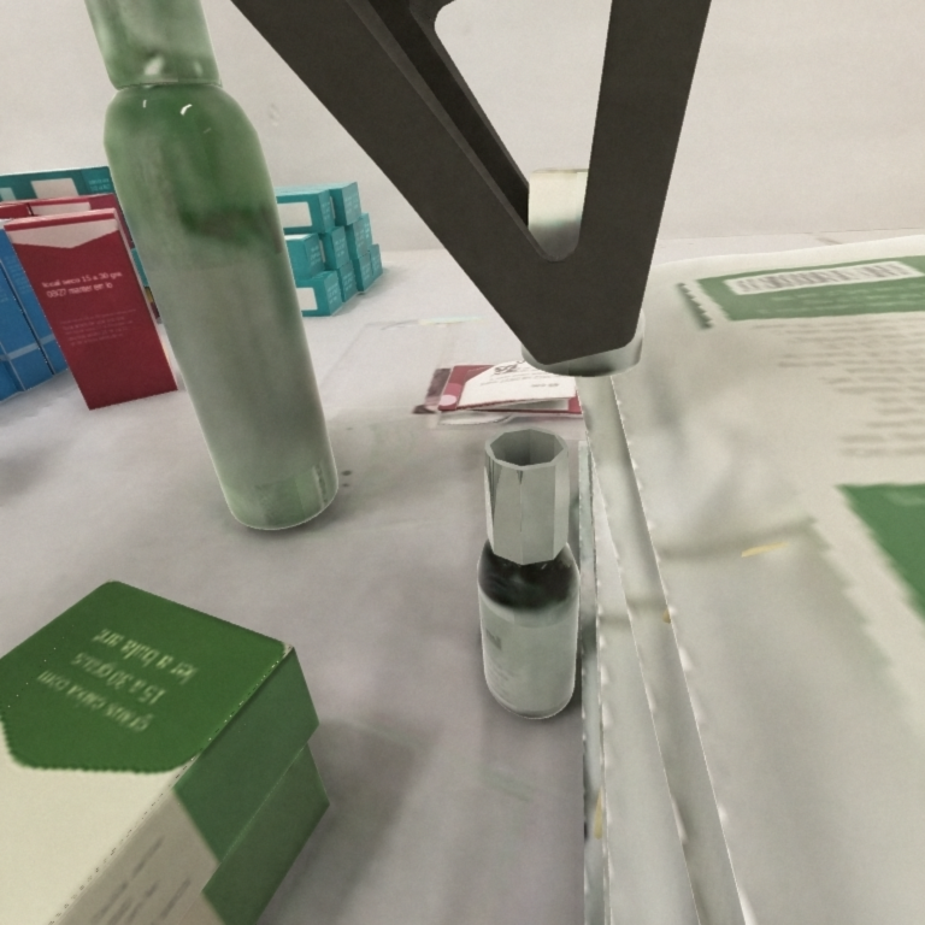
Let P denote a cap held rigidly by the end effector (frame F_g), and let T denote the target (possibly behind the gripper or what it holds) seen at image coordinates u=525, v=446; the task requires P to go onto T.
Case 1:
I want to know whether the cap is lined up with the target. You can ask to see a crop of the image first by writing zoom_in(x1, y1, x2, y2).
zoom_in(310, 90, 790, 570)
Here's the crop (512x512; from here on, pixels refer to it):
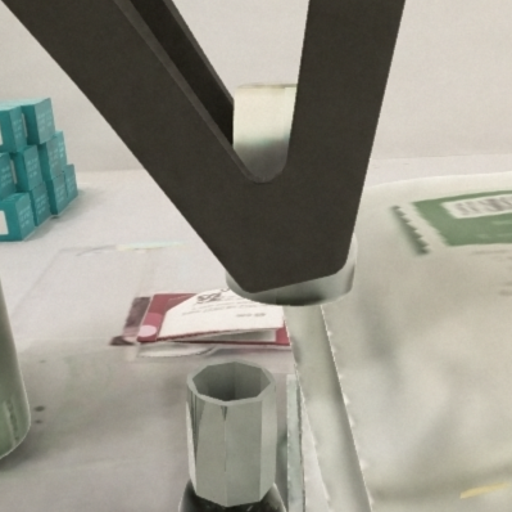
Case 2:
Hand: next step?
Tilt the cap's upper end 2 degrees towards the camera, pivoting on its bottom. Shift the cap 9.6 mm left. Then push it straight on.
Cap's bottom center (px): [287, 285]
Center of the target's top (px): [230, 380]
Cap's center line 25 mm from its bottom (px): [294, 118]
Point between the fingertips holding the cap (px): [297, 260]
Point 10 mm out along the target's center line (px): [229, 330]
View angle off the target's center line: 60 degrees
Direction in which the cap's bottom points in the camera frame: [0.06, 0.87, 0.49]
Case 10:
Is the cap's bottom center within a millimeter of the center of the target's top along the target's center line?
No
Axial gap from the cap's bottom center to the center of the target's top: 18.6 mm
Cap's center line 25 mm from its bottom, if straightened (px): [294, 118]
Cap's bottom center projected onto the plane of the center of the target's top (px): [283, 382]
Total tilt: 2 degrees
